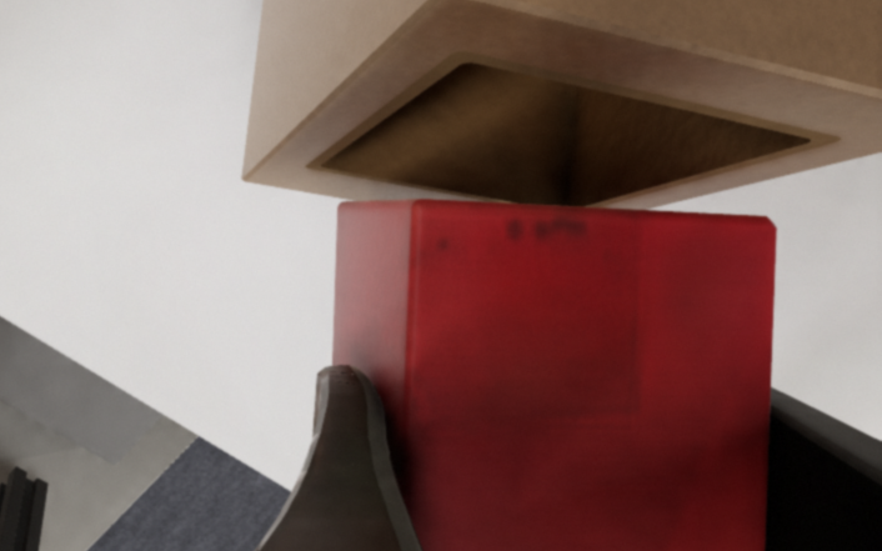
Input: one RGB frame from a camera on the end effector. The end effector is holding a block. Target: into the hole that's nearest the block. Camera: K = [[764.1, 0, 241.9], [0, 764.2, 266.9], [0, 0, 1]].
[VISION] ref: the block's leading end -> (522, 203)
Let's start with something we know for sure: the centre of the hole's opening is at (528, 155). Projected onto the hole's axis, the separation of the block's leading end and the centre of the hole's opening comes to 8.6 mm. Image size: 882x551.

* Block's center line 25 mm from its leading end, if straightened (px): (510, 363)
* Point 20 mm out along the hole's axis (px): (519, 278)
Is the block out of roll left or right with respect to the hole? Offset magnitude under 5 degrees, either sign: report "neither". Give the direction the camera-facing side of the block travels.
Left
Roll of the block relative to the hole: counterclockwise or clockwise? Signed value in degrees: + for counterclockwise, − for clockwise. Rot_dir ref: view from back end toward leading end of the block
+9
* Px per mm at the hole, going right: 6.6
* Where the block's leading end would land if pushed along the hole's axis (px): (525, 151)
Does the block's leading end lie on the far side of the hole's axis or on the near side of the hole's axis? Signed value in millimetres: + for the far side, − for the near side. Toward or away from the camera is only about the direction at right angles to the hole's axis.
-2.4
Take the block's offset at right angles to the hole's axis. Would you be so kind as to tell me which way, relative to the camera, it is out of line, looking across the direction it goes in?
Toward the camera
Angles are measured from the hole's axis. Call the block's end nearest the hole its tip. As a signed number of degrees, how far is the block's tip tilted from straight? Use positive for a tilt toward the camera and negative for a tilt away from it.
+13°
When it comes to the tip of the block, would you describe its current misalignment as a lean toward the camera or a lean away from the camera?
Toward
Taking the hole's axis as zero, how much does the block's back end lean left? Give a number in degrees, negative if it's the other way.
-1
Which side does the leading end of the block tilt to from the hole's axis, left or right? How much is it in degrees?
1 degree left
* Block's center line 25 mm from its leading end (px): (513, 361)
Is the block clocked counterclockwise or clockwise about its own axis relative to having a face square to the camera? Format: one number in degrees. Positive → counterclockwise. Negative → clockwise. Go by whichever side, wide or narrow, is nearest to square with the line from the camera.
-24
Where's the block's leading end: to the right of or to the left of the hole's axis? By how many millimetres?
0.4 mm left
